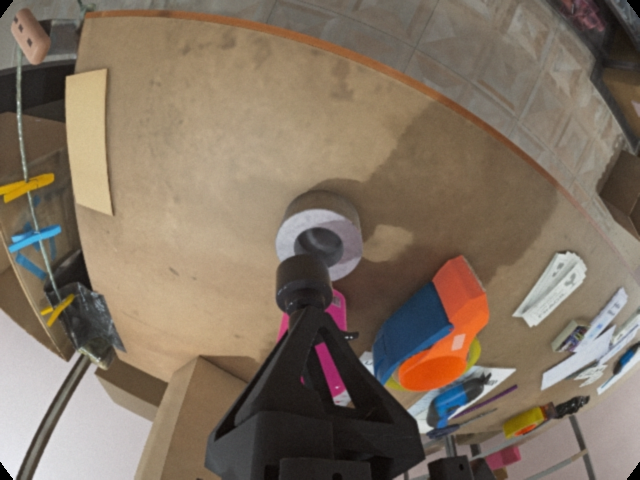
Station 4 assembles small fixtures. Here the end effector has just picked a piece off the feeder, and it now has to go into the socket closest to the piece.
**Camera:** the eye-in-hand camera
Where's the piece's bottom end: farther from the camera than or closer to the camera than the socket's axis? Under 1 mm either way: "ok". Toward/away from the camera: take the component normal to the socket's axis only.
Farther

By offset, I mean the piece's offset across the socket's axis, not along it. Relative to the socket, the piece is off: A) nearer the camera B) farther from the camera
B

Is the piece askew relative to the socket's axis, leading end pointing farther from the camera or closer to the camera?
Closer

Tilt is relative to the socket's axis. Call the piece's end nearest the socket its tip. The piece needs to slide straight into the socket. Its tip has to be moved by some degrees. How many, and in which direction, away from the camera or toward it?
3 degrees, away from the camera.

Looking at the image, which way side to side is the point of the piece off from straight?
Left

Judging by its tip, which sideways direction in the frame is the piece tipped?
Left

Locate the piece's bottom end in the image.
(302, 275)

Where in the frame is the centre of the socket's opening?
(318, 249)

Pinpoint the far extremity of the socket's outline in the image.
(315, 269)

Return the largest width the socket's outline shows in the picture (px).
50 px

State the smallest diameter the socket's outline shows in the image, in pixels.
42 px

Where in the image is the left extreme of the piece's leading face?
(275, 274)

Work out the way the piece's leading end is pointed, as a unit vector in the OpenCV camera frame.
[-0.11, -0.59, 0.80]

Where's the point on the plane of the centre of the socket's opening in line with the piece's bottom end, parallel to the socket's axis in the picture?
(305, 254)

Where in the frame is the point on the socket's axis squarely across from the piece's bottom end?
(316, 269)
